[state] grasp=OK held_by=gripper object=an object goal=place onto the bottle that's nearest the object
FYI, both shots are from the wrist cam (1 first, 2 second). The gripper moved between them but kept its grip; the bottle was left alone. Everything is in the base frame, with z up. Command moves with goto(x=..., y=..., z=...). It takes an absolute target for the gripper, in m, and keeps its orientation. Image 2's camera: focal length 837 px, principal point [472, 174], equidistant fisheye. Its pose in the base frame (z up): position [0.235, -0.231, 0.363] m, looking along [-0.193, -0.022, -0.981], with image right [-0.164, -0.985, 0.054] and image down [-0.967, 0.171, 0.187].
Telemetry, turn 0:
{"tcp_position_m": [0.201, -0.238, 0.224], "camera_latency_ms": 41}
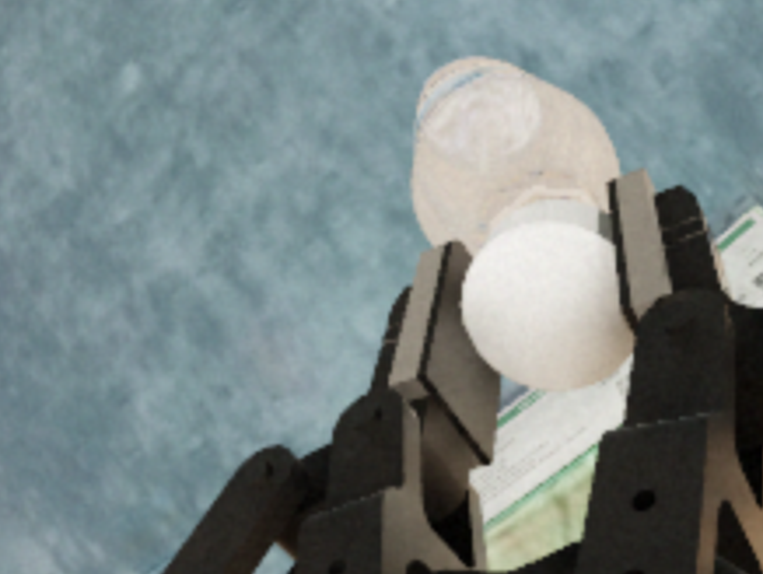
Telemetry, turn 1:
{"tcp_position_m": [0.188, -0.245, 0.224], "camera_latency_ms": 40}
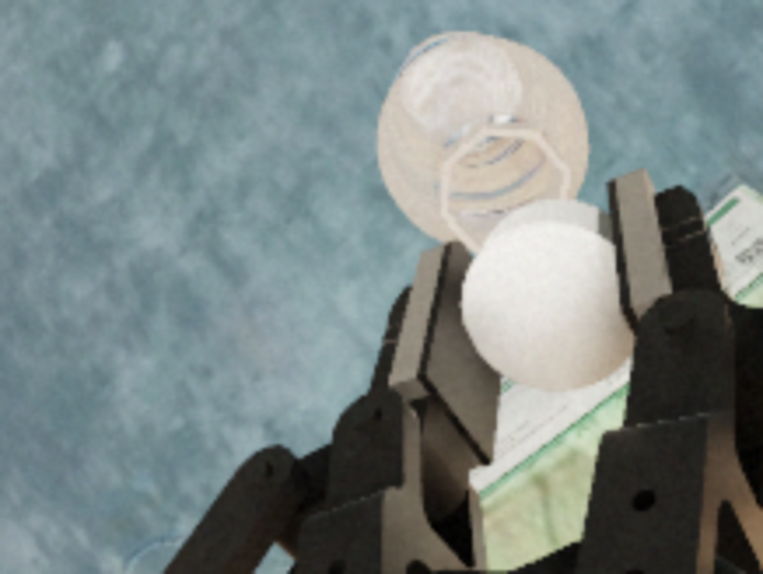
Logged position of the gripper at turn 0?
[0.201, -0.238, 0.224]
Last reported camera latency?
40 ms
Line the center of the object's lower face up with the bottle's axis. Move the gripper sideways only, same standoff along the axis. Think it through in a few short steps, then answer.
Now at [0.188, -0.245, 0.224]
Move by [0.016, 0.007, 0.000]
x: 0.188 + 0.016 = 0.204
y: -0.245 + 0.007 = -0.238
z: 0.224 + 0.000 = 0.224
Answer: goto(x=0.204, y=-0.238, z=0.224)
